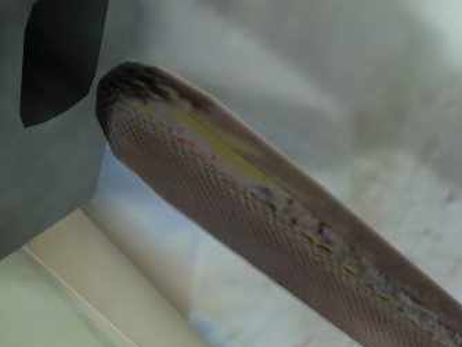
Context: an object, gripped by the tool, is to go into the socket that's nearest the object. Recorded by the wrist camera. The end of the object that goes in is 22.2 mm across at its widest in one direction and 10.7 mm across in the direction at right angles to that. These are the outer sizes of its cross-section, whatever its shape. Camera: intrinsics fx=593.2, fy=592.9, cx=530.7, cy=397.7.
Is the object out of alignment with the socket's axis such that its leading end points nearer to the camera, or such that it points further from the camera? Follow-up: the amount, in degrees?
0°

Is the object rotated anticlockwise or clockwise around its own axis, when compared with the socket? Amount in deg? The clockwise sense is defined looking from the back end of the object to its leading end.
8° anticlockwise

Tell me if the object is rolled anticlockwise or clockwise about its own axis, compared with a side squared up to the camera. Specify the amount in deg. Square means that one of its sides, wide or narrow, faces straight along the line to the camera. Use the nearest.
31° clockwise

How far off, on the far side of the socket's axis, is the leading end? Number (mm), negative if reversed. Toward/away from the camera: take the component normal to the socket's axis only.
3.8

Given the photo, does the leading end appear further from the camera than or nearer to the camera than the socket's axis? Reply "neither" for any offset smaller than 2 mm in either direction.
further
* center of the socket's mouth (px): (64, 55)
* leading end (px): (111, 91)
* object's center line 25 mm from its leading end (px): (258, 209)
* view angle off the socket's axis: 67°
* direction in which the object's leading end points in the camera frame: [-0.71, -0.59, -0.37]
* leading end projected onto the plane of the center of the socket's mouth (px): (76, 62)
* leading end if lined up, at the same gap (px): (101, 86)
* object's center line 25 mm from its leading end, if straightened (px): (257, 211)
